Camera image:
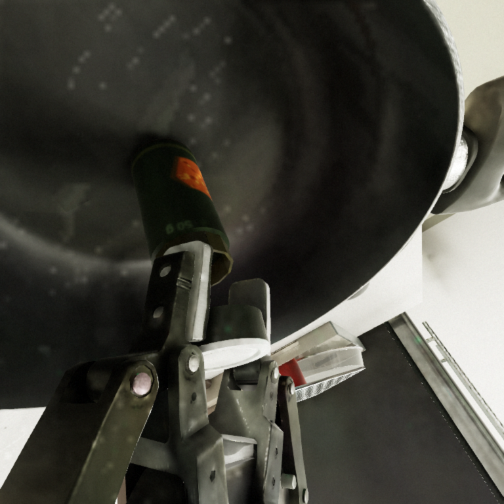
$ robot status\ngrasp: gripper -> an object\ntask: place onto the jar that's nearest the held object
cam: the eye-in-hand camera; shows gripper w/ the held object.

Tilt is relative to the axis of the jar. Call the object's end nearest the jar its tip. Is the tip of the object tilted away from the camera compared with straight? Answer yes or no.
no

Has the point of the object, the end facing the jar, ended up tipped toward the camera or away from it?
Toward the camera

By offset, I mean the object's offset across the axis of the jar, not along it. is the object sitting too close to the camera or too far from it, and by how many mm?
too close to the camera, 2.4 mm

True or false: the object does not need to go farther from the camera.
False

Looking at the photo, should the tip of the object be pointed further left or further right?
It should be pointed further left.

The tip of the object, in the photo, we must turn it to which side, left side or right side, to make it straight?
left

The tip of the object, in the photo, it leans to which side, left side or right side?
right
